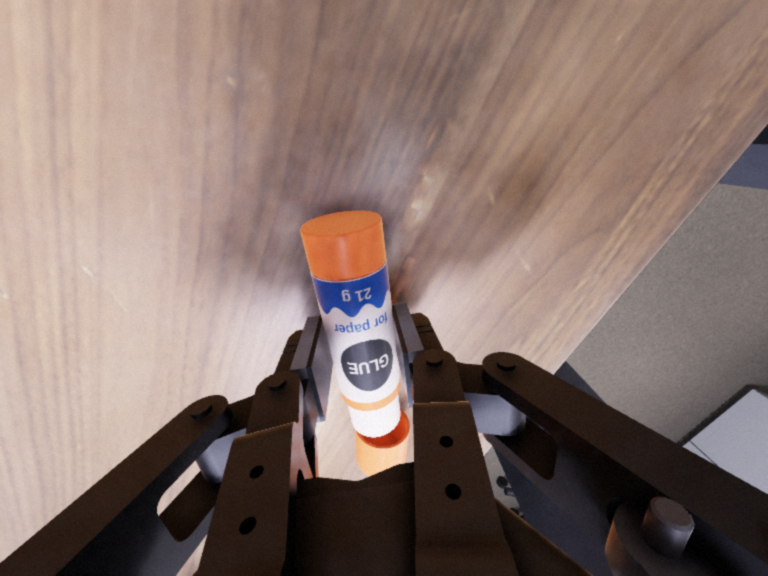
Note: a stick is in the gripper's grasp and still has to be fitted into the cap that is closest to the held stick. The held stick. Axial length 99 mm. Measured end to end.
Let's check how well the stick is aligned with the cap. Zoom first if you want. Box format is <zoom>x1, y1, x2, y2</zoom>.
<zoom>270, 270, 490, 490</zoom>
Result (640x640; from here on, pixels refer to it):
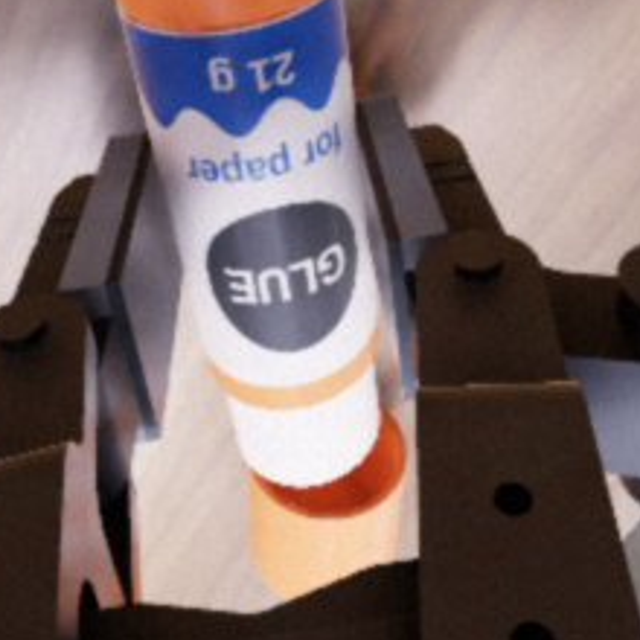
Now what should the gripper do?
Swing the stick's back end 8° right and 3° farther from the camera, pivoting on its leading end. Move the stick 4 mm right. Then push it straight in.
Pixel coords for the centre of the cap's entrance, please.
[327, 446]
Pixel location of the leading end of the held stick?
[308, 420]
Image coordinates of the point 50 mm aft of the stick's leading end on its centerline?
[266, 191]
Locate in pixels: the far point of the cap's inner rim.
[329, 389]
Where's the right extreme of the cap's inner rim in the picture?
[399, 450]
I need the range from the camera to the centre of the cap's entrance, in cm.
16.9 cm
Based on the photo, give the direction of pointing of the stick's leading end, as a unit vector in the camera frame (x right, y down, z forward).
[0.11, 0.87, 0.49]
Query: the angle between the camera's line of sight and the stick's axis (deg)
39°
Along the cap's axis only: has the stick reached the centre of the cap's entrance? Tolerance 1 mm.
No
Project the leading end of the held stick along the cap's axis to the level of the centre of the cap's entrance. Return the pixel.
[307, 447]
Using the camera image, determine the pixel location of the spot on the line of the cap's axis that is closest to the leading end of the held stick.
[328, 420]
